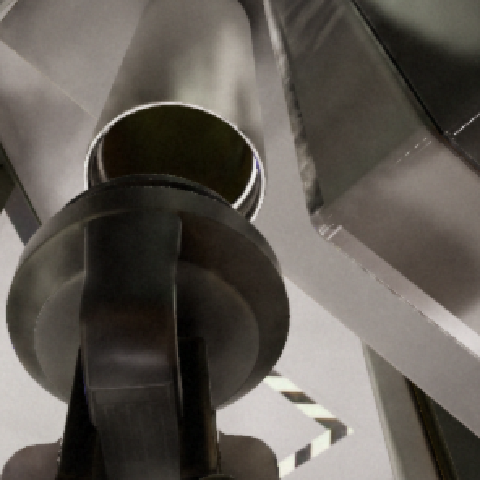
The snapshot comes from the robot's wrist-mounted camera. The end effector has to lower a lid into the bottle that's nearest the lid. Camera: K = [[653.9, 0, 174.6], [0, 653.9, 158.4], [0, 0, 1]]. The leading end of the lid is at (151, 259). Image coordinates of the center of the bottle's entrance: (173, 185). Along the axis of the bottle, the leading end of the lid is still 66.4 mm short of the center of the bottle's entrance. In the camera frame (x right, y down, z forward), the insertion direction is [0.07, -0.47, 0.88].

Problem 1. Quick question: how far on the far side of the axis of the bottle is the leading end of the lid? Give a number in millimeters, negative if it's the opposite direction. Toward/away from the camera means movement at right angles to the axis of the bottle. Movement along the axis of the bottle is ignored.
-12.1
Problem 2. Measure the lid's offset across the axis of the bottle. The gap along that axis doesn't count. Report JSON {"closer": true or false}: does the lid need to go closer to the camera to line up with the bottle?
{"closer": false}
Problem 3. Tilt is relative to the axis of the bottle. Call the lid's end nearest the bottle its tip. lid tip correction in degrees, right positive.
4
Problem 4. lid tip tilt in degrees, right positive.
-4
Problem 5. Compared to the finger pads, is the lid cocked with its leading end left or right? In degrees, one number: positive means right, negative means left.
0
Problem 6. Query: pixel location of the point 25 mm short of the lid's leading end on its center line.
(148, 316)
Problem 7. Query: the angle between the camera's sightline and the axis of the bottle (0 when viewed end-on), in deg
31
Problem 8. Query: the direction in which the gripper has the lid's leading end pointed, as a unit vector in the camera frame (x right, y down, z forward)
[0.00, -0.48, 0.88]
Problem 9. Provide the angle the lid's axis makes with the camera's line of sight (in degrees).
37
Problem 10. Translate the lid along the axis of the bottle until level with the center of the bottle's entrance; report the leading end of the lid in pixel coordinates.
(168, 157)
